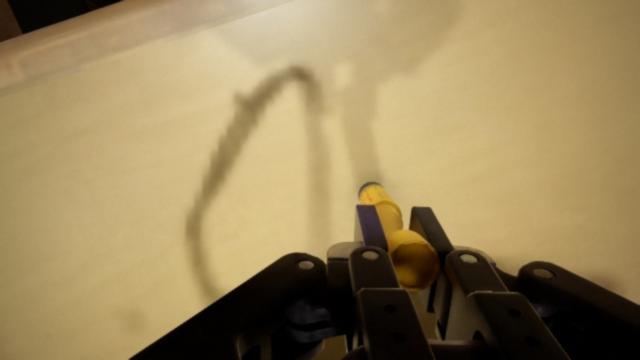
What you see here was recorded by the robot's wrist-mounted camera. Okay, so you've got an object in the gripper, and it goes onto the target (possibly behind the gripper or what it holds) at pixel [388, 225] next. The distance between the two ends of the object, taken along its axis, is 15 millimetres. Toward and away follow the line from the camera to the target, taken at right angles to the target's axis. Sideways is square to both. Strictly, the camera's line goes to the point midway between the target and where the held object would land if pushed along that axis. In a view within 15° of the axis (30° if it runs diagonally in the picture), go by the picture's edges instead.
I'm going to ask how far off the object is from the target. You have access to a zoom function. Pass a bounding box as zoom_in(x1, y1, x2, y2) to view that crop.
zoom_in(350, 190, 450, 290)
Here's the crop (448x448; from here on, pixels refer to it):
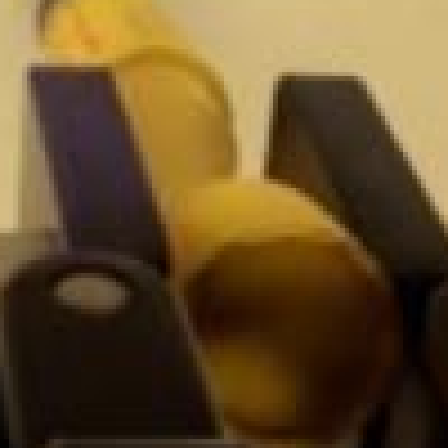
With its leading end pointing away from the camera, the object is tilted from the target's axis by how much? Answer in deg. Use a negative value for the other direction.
2
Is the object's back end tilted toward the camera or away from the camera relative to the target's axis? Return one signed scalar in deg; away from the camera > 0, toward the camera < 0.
-2
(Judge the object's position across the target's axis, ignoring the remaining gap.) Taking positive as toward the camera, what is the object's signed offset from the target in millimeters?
-2.1 mm
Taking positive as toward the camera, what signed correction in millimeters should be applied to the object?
+2.1 mm
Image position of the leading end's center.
(242,280)
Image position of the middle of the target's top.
(172,159)
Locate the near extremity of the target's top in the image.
(140,101)
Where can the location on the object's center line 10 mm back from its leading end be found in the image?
(271,318)
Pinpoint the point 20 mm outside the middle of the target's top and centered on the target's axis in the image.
(207,223)
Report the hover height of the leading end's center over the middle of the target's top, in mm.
28.7 mm
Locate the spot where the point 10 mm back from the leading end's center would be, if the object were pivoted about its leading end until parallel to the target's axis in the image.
(267,326)
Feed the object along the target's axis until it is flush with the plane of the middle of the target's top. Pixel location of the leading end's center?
(186,178)
